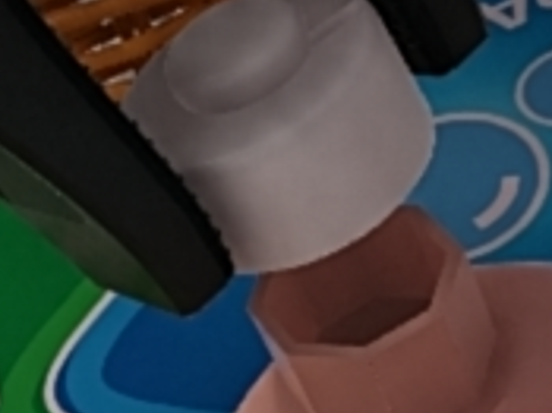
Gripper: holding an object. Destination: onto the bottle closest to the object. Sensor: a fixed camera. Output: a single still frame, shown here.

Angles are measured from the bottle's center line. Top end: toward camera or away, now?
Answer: away
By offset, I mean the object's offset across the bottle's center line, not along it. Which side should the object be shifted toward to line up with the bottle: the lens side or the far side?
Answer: the lens side
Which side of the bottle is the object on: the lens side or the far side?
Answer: the far side
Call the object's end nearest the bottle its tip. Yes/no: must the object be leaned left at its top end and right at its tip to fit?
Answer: no
